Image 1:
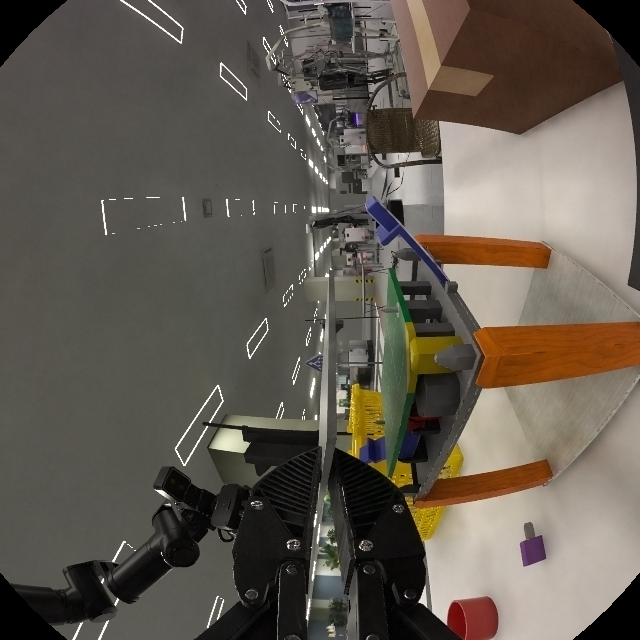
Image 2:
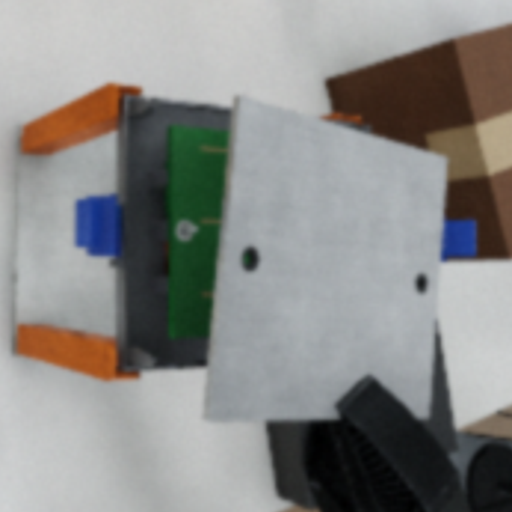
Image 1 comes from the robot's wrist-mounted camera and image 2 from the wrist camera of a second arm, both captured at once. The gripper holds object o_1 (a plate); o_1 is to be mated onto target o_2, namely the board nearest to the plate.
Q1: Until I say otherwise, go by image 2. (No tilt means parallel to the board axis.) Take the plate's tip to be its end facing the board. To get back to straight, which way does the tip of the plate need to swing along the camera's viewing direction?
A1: Away from the camera
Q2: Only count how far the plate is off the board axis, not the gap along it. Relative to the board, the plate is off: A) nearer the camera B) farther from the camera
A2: A
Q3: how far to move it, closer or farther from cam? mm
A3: farther, 8.5 mm
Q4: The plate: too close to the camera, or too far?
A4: Too close
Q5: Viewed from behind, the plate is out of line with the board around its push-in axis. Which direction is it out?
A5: Clockwise
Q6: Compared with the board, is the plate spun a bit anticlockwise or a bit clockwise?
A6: clockwise
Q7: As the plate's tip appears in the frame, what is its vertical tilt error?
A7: Tip tilted up
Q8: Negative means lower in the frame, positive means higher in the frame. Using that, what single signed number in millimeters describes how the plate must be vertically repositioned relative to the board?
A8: +18.7 mm
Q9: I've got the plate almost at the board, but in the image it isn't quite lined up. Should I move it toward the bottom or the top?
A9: top
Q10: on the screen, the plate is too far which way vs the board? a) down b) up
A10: a
